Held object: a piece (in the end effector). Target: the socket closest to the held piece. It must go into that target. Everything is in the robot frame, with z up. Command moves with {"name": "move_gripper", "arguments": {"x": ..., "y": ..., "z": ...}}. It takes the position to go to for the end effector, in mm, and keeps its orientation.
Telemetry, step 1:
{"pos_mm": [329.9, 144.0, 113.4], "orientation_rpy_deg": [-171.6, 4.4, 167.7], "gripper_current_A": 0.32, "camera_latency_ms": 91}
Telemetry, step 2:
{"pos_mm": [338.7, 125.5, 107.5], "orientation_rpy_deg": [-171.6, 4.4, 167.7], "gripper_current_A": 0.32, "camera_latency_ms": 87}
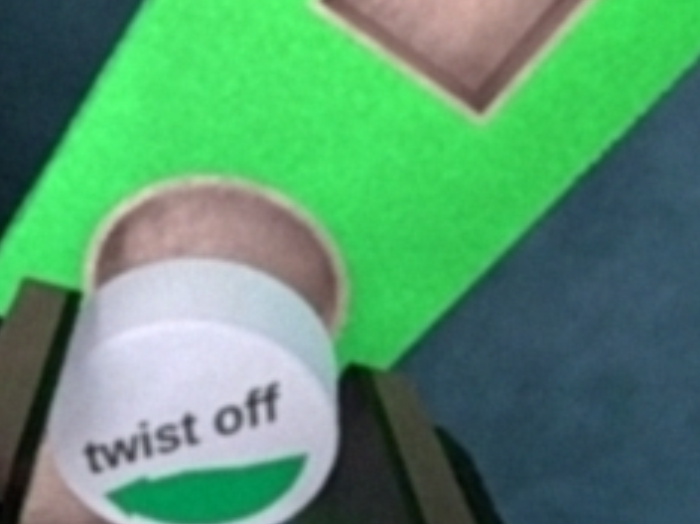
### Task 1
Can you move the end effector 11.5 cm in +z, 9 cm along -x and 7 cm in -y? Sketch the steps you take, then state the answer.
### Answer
Now at [338.7, 125.5, 107.5]
Move by [-90.0, -70.0, 115.0]
x: 338.7 - 90.0 = 248.7
y: 125.5 - 70.0 = 55.5
z: 107.5 + 115.0 = 222.5
=> {"name": "move_gripper", "arguments": {"x": 248.7, "y": 55.5, "z": 222.5}}
